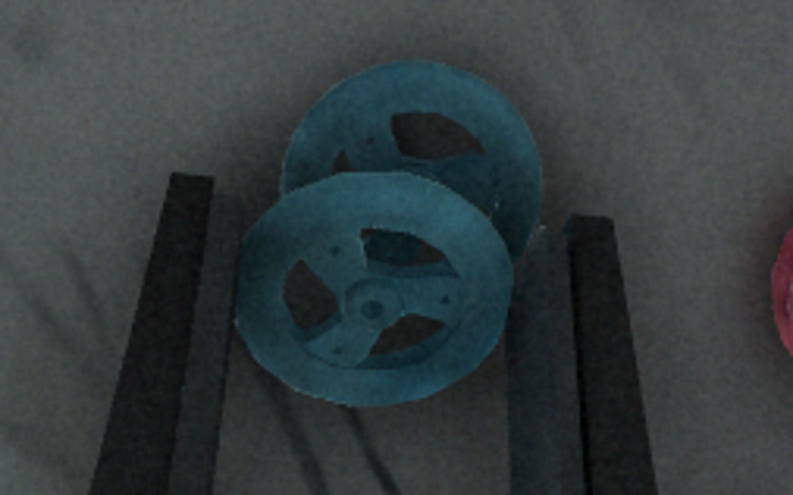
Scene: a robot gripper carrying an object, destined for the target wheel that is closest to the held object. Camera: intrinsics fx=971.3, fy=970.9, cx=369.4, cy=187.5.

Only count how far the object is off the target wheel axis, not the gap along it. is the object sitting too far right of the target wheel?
no
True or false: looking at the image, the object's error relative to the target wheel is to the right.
False
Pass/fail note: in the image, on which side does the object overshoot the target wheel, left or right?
Left
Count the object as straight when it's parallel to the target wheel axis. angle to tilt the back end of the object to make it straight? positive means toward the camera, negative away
+17°
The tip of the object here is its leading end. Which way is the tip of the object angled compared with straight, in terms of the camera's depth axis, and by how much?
Toward the camera, 17°
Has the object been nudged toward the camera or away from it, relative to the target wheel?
Away from it
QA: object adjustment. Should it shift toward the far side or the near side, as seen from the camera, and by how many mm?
Near side, 7 mm
